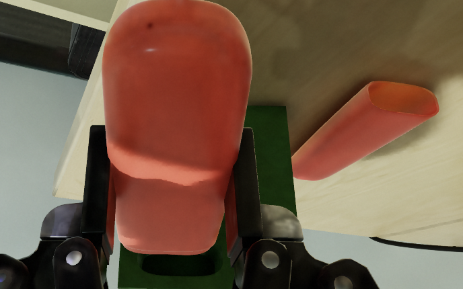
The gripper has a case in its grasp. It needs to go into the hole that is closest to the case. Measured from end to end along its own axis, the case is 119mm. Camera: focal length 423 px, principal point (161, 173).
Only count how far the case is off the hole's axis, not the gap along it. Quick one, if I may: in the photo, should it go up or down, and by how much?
Down, 2.6 mm
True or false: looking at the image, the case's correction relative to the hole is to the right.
True
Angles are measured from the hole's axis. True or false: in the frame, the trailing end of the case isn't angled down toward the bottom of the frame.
True
